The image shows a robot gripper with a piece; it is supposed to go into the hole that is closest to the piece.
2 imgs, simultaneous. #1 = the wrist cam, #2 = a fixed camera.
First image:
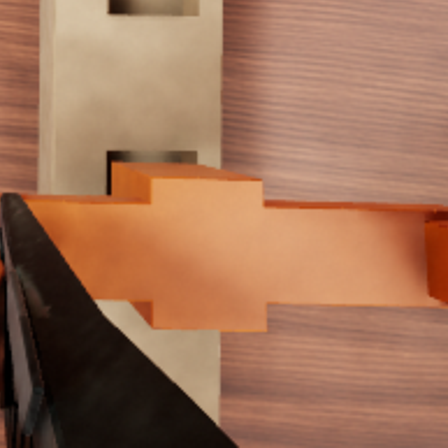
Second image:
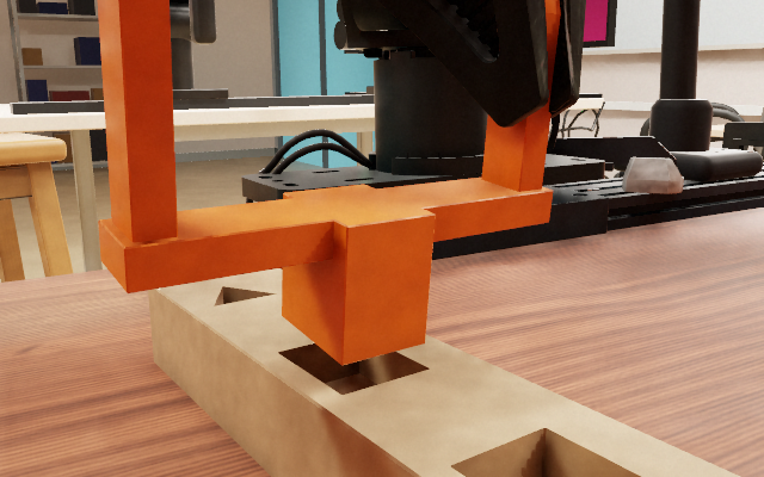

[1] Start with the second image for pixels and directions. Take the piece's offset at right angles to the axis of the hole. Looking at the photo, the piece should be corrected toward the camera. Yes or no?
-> Yes
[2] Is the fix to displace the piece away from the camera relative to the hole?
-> No
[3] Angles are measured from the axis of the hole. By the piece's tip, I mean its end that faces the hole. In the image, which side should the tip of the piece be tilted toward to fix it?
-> Right
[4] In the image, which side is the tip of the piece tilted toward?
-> Left
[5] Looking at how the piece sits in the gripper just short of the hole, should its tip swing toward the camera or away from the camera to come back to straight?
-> Its tip should swing 6° toward the camera.
